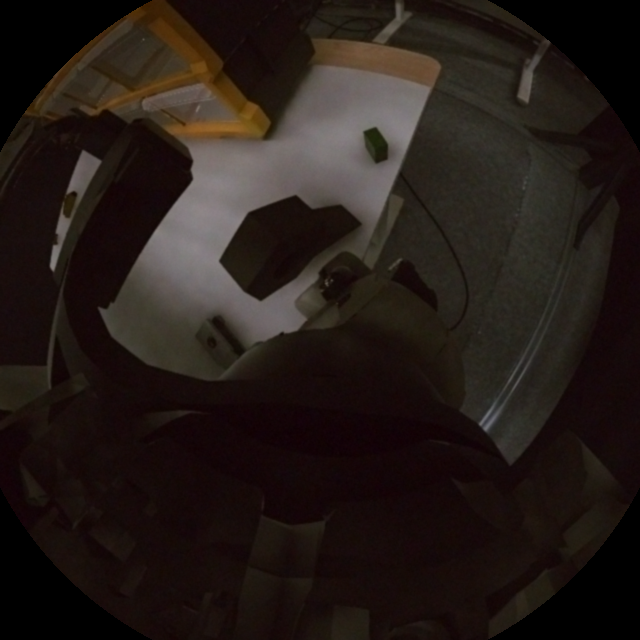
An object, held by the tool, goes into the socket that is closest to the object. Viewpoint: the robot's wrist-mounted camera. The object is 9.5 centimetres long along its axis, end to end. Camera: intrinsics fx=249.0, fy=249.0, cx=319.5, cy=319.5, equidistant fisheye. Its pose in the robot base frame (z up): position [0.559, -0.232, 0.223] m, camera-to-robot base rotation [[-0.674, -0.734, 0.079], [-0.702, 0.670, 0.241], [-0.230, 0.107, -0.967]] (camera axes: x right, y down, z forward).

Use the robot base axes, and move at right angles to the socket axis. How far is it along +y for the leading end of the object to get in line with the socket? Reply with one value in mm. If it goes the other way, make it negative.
-2
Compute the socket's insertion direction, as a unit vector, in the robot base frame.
[1.00, 0.00, 0.00]
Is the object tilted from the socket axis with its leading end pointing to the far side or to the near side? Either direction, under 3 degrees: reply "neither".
Near side
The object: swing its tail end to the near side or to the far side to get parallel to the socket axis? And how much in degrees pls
Near side, 13 degrees
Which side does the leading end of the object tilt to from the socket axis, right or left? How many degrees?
0 degrees
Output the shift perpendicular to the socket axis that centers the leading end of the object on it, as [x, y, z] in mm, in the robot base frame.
[0.0, -1.9, -3.1]
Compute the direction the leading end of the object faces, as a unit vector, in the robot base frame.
[0.98, -0.03, 0.22]
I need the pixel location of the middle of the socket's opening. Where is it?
(289, 264)
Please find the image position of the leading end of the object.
(307, 288)
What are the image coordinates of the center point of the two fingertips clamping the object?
(334, 312)
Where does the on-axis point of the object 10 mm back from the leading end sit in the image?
(318, 300)
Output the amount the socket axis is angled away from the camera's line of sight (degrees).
71 degrees
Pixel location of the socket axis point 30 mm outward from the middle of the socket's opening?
(319, 296)
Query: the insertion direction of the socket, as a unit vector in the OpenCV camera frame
[-0.67, -0.73, 0.08]
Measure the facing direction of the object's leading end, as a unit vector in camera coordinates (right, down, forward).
[-0.68, -0.72, -0.14]
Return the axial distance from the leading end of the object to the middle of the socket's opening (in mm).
21 mm
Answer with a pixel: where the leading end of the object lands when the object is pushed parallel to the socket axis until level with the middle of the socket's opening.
(286, 266)
